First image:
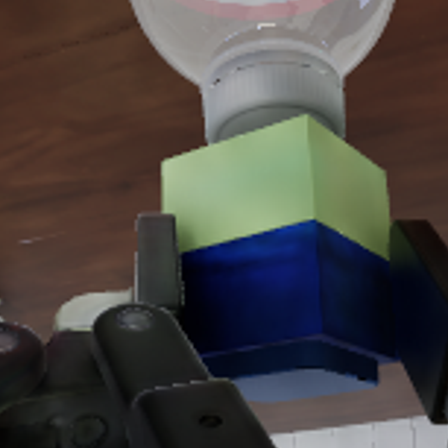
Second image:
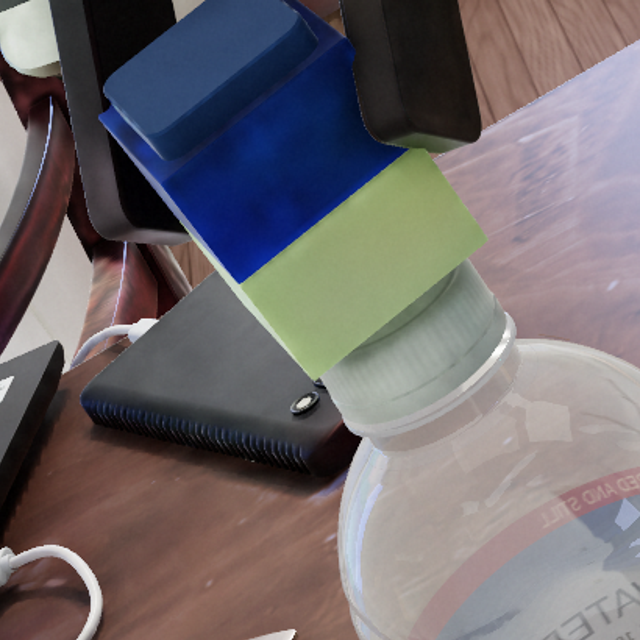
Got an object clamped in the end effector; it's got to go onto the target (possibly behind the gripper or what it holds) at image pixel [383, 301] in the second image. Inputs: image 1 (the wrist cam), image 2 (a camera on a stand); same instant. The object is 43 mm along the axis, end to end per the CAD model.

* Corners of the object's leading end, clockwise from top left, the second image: (242, 303), (407, 171), (490, 240), (314, 382)
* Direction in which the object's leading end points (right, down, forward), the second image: [0.50, 0.68, 0.53]

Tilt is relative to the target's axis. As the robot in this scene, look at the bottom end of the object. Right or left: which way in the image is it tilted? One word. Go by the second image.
right

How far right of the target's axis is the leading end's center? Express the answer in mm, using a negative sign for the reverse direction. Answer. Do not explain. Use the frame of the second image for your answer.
-0.3
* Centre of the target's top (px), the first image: (276, 140)
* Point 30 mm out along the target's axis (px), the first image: (284, 280)
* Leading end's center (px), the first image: (276, 165)
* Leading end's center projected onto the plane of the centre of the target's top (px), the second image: (382, 303)
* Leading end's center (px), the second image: (363, 273)
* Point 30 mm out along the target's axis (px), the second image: (277, 136)
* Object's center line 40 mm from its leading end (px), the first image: (286, 370)
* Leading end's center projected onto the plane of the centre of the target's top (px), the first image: (275, 141)
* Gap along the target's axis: 5.6 mm

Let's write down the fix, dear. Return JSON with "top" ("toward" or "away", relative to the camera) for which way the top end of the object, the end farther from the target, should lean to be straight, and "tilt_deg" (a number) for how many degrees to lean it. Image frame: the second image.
{"top": "away", "tilt_deg": 7}

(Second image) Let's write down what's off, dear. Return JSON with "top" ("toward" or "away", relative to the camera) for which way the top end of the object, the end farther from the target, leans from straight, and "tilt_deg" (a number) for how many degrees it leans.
{"top": "toward", "tilt_deg": 7}

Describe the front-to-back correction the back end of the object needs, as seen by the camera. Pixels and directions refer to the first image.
Leaning toward the camera

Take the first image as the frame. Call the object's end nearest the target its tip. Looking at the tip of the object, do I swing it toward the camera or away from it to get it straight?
Away
